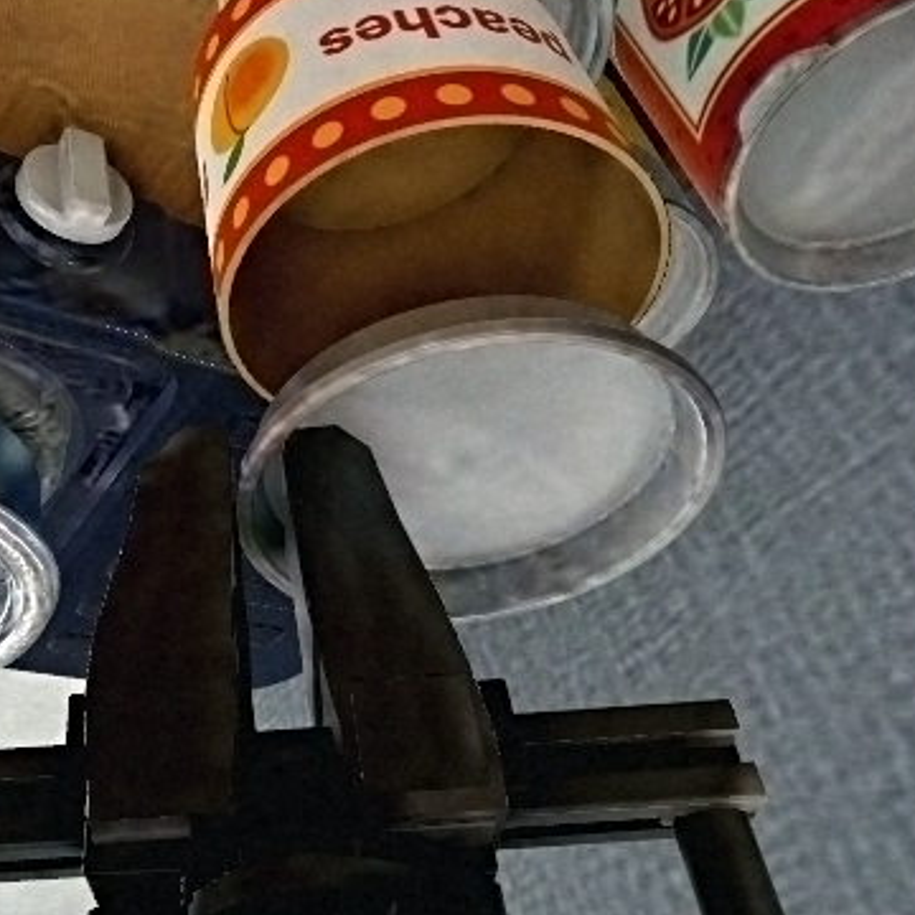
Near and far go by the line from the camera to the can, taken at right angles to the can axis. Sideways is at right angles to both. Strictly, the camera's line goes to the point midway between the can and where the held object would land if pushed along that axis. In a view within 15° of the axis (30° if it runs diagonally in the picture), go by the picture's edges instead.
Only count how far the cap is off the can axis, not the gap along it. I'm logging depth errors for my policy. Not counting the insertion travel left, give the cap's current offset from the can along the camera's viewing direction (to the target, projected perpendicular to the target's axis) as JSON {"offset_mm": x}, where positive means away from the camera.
{"offset_mm": 12.4}
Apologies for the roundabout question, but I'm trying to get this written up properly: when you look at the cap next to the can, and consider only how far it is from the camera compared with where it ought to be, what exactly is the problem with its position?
It's too far from the camera
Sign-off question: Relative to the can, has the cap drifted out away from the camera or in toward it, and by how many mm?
Out away from the camera, 12.4 mm
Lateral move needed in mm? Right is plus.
4.1 mm
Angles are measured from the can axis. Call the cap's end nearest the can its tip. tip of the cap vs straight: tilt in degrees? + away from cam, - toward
+2°
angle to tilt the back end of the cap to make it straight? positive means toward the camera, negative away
-2°
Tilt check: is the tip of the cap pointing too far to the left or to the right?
right
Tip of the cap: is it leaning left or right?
Right.
